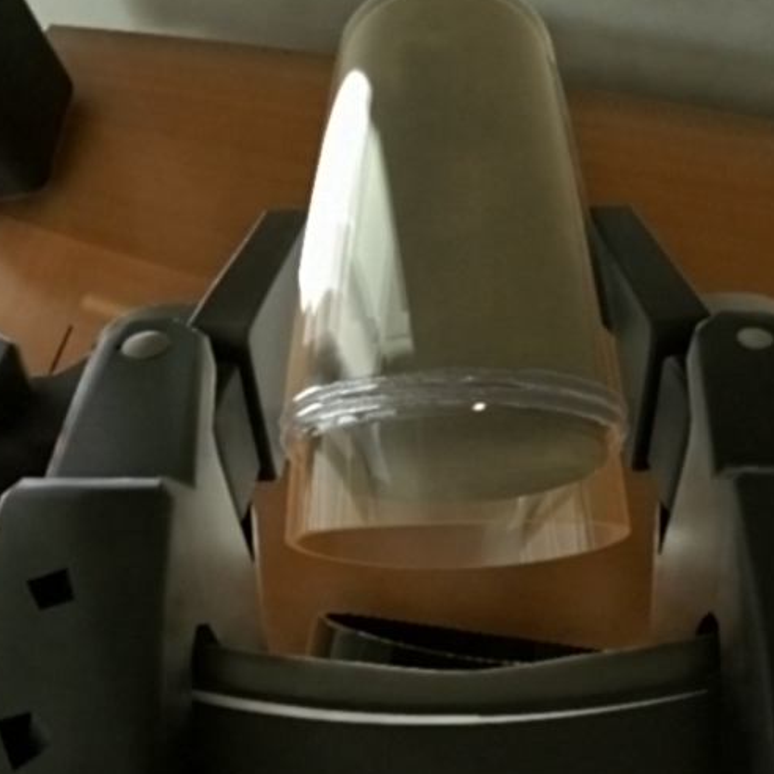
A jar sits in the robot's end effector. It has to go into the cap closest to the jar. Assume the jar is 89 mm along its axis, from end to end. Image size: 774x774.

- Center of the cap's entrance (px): (473, 642)
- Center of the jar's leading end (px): (458, 550)
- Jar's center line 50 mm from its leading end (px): (448, 216)
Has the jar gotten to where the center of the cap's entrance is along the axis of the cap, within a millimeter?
No
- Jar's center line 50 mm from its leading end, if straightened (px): (514, 202)
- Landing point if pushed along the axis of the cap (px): (438, 652)
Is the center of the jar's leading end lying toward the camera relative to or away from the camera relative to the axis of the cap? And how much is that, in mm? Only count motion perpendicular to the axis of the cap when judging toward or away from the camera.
Hard to tell from this view: probably between 24 mm toward and 12 mm toward. A closer look or another angle would help.
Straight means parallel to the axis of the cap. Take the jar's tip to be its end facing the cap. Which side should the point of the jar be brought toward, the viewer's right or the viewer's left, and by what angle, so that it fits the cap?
The viewer's left, 11°
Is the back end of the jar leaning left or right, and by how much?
Left, 11°
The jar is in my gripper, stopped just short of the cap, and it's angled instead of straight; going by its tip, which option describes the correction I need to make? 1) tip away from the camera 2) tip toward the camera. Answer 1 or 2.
1
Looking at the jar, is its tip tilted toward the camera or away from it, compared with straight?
toward
